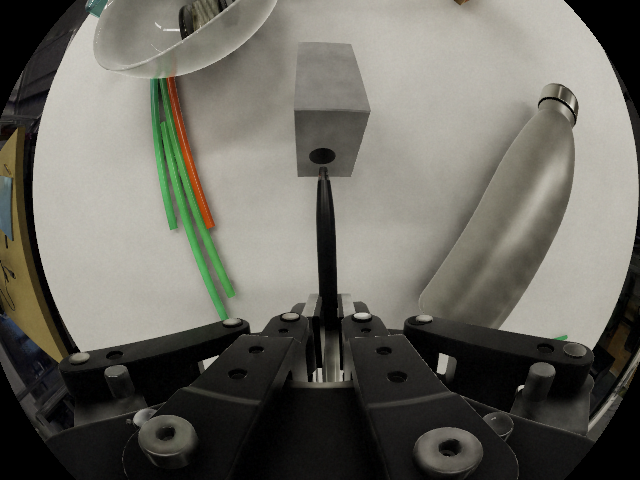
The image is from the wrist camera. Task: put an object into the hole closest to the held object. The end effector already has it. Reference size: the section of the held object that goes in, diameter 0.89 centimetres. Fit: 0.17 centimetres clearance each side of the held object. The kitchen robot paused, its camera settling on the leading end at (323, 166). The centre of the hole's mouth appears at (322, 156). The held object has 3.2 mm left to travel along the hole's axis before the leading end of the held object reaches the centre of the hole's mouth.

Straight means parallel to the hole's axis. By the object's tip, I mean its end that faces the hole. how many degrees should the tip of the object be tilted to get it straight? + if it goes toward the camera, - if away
-21°
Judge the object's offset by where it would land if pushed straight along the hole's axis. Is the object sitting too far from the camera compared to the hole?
Yes
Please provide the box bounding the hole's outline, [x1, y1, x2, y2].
[308, 148, 335, 164]
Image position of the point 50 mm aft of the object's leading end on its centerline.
(327, 273)
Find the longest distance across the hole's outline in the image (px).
27 px
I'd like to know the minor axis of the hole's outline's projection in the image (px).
16 px
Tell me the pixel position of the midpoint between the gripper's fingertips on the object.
(329, 313)
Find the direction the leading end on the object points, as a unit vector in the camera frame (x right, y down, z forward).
[-0.04, -1.00, -0.06]
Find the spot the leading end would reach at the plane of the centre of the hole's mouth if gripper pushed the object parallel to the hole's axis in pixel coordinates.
(323, 161)
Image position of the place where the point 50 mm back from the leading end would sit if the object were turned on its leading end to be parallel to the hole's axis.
(328, 274)
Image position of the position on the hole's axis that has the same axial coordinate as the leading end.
(322, 161)
